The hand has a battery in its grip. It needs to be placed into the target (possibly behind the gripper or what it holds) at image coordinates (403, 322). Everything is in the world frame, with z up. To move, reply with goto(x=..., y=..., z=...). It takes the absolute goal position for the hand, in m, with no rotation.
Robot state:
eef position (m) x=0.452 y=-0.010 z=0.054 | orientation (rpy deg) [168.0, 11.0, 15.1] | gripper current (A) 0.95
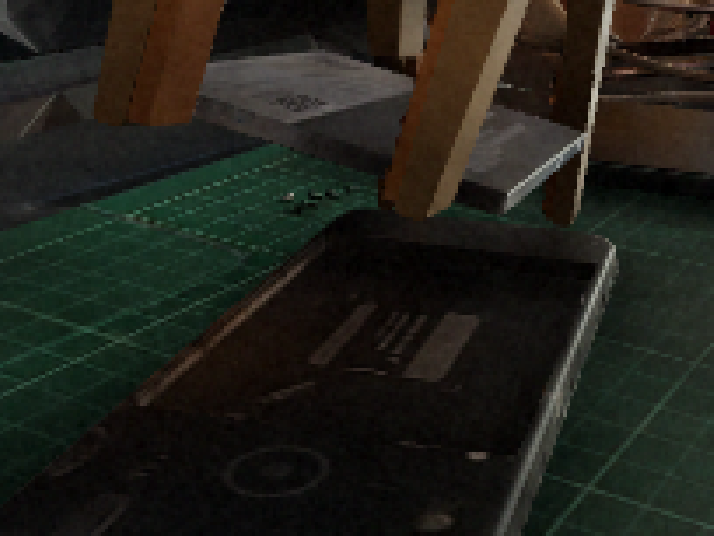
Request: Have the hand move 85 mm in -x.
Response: goto(x=0.367, y=-0.010, z=0.054)
